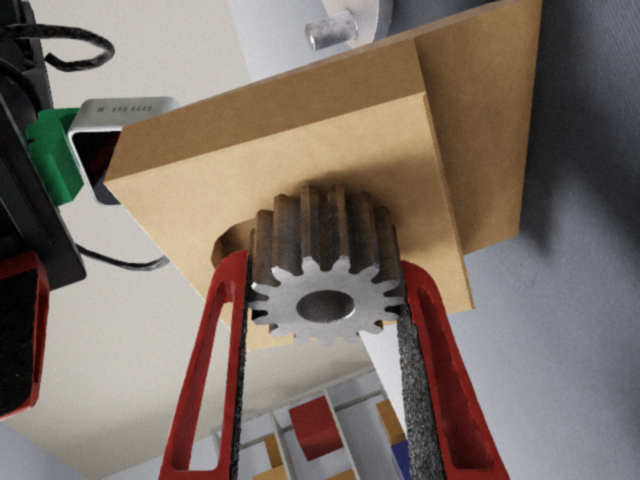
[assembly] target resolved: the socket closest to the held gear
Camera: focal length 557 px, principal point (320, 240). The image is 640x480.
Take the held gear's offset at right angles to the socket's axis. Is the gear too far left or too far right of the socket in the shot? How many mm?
Right, 12.5 mm
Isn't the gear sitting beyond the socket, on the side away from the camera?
No
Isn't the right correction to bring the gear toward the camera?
No
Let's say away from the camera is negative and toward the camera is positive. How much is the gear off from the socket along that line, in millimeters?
+16.5 mm
